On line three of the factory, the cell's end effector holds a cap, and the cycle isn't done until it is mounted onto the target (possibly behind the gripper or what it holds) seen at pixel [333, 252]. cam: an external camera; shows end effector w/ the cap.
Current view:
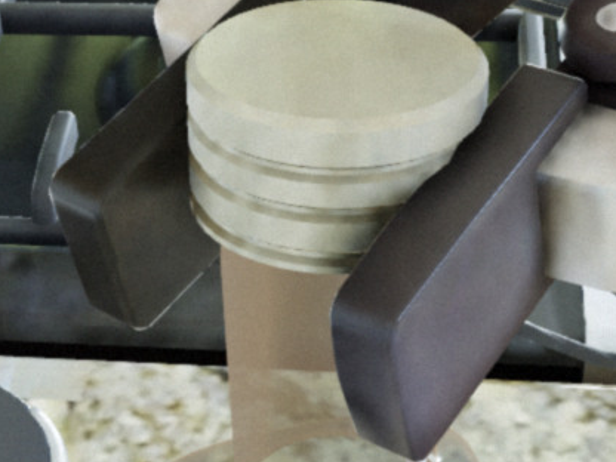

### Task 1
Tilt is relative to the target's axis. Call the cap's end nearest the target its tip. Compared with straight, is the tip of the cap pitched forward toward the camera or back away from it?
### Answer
The tip is pitched forward toward the camera.
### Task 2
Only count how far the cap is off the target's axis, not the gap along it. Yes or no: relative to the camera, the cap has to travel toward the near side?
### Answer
Yes
